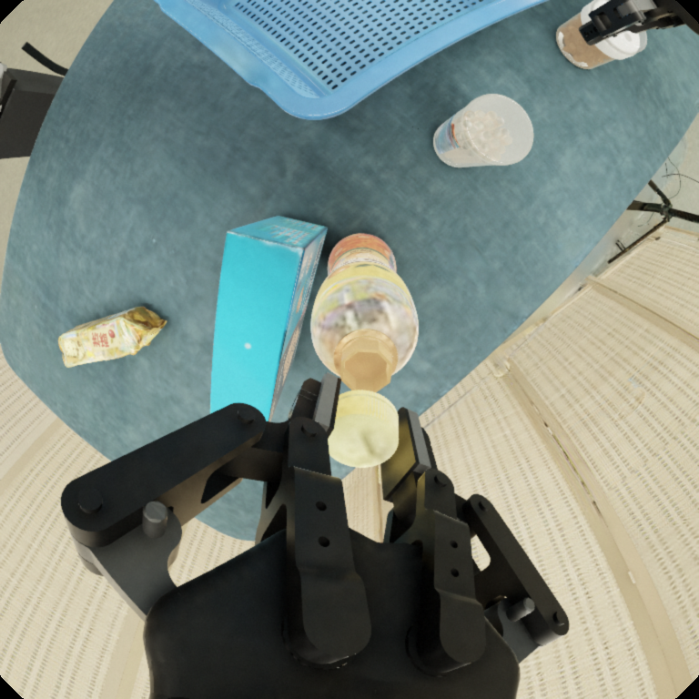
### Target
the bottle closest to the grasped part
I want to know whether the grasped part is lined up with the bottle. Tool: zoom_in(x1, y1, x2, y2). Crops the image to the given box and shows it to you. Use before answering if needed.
zoom_in(280, 320, 420, 460)
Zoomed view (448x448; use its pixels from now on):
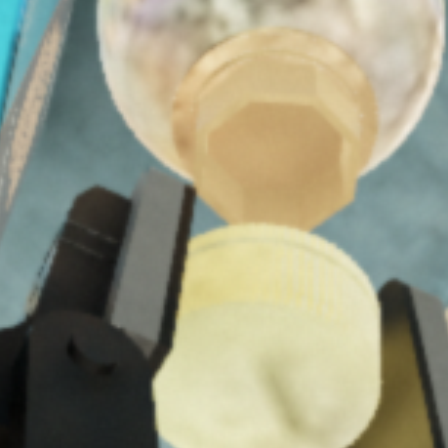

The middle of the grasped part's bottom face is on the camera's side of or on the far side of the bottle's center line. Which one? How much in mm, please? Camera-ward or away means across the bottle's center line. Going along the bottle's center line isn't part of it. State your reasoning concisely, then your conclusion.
Leading end at [261, 319], bottle at [276, 166]
Gap along the axis ≈ 23.3 mm
Pushed straight on, it lands at [262, 219]
Its miss has a component of 53.1 px away from the camera
Scale that way ≈ 5.86 px/mm
Offset = 53.1 / 5.86 = 9.1 mm
Final answer: far side, 9.1 mm

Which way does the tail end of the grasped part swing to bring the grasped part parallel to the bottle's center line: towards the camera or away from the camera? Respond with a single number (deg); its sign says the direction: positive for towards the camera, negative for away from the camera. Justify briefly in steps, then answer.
If it were straight, the grasped part would be seen about 39° from end-on
It's seen about 40° from end-on
Its tail end leans 40 - 39 = 1° away from the camera, so its leading end points towards the camera
Final answer: 1
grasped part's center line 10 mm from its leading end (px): [256, 371]
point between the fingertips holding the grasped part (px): [261, 313]
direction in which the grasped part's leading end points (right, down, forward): [0.09, -0.46, 0.88]
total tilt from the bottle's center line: 3°
